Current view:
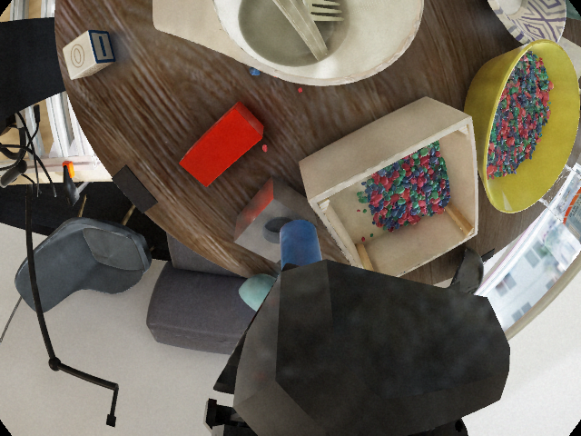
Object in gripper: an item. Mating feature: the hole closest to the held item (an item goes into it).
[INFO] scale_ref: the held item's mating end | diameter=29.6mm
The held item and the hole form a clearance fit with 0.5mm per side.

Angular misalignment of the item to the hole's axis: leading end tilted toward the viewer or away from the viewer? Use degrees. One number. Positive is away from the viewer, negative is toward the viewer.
-3

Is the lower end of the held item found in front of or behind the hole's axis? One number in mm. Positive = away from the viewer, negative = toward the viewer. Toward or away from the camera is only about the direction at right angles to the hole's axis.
-4.5

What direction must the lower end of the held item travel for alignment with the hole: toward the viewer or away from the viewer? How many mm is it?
Away, 4.5 mm
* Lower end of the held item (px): (297, 232)
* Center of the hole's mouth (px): (279, 230)
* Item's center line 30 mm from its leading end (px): (301, 262)
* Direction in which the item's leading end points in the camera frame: [-0.07, -0.66, 0.75]
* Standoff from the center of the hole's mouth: 9.9 mm
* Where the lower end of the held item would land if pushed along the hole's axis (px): (296, 224)
